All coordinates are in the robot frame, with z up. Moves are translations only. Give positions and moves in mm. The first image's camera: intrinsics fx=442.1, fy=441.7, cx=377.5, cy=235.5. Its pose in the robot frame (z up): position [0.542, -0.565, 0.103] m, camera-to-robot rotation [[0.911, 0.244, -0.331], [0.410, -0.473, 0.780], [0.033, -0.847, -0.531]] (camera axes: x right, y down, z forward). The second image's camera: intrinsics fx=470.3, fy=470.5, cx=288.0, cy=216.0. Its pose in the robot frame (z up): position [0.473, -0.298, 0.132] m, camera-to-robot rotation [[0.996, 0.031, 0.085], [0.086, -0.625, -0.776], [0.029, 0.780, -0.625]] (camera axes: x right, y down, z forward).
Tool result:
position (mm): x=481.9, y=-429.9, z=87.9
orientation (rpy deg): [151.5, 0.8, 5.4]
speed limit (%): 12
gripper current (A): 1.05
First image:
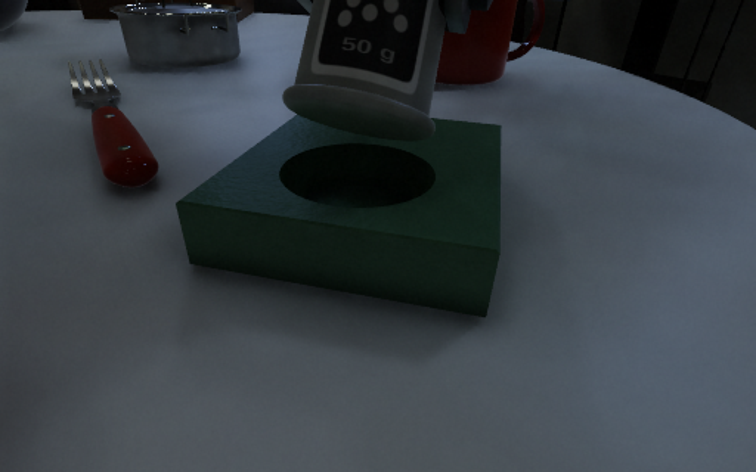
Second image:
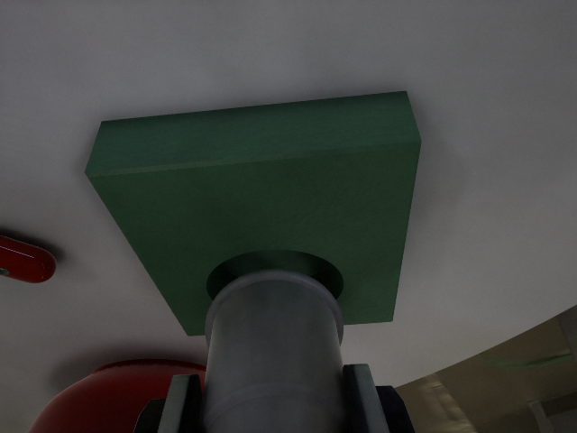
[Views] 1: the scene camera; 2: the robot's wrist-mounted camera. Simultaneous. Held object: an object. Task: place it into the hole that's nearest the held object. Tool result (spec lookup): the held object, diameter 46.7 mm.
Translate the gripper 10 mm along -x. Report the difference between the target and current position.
x=-10.0, y=0.0, z=0.0

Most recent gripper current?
1.05 A

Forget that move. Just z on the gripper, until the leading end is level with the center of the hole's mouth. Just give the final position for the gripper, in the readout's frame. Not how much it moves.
x=481.9, y=-429.9, z=72.6
